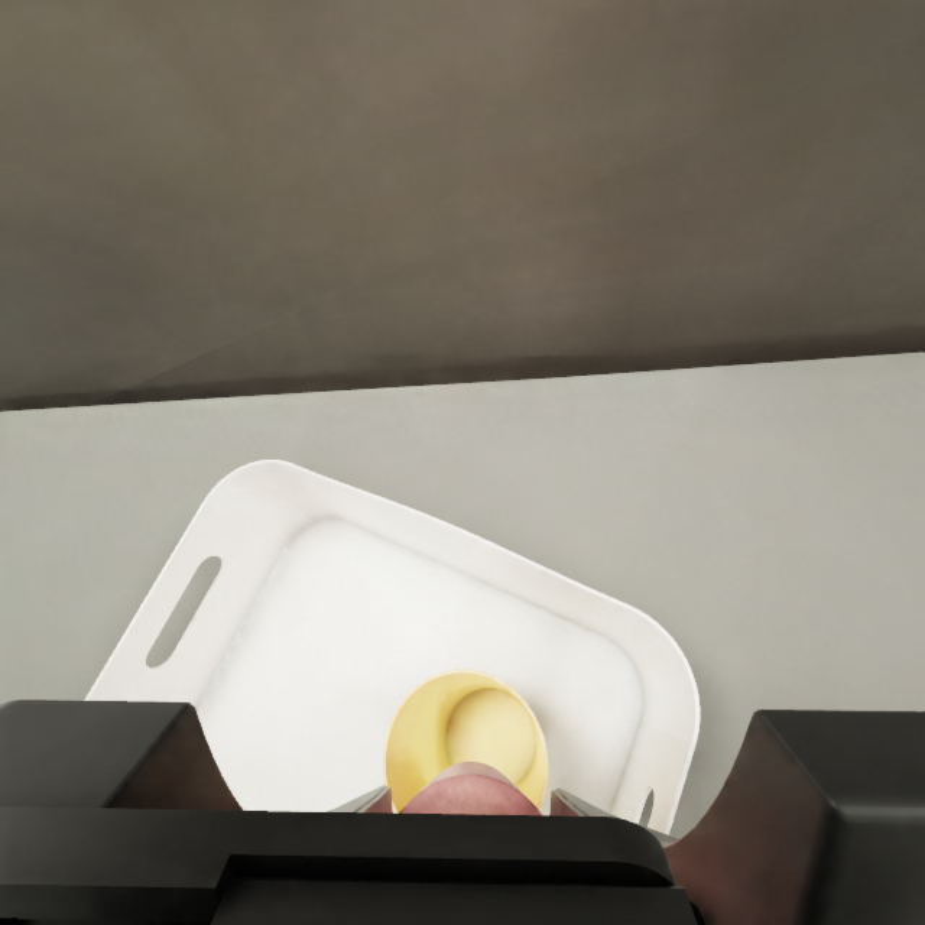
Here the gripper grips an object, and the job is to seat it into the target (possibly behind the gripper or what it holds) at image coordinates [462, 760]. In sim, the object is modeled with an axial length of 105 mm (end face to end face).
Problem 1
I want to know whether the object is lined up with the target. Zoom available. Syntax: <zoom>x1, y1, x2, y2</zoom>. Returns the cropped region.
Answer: <zoom>300, 465, 760, 925</zoom>
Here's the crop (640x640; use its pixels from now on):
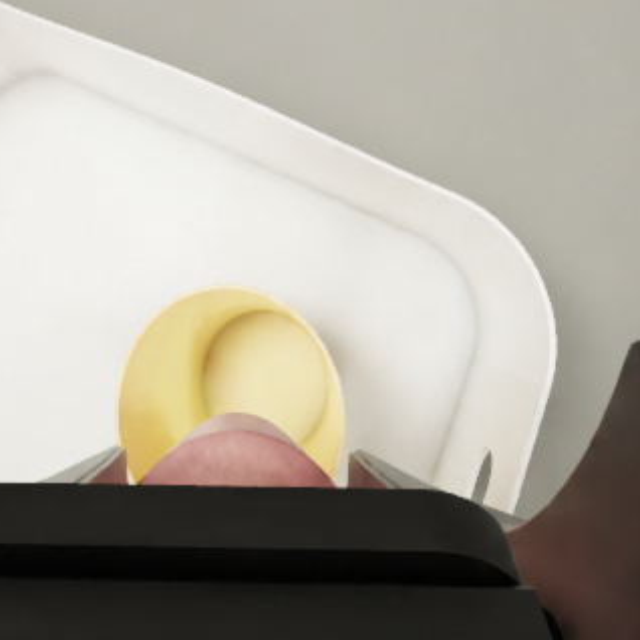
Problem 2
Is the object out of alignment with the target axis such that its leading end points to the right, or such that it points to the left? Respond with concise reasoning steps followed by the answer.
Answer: Leading end at [237, 500]
10 mm back along its center line: [237, 505]
If it were straight, that would be at [230, 511]
The difference has a component of 7.1 px to the right
At about 3.57 px/mm, that's 7.1 / 3.57 = 2.0 mm
Its rear end leans asin(2.0 / 10) = 12° that way, so its leading end points to the left
Answer: left
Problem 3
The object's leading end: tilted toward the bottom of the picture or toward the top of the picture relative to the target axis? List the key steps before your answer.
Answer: Leading end at [237, 500]
10 mm back along its center line: [237, 505]
If it were straight, that would be at [230, 511]
The difference has a component of 5.7 px toward the top of the picture
At about 4.33 px/mm, that's 5.7 / 4.33 = 1.3 mm
Its rear end leans asin(1.3 / 10) = 7° that way, so its leading end points toward the bottom of the picture
Answer: down
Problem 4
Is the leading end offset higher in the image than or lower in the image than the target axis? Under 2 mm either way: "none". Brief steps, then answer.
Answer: Leading end at [237, 500], target at [225, 411]
Gap along the axis ≈ 18.5 mm
Pushed straight in, it lands at [249, 483]
Its miss has a component of 70.9 px toward the bottom of the picture
Scale that way ≈ 3.66 px/mm
Offset = 70.9 / 3.66 = 19.4 mm
Answer: lower
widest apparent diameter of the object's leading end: 186 px
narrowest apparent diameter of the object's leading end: 153 px
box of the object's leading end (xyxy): [161, 412, 314, 598]
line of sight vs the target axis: 15°
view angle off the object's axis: 7°
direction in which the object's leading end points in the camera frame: [0.02, 0.48, 0.88]
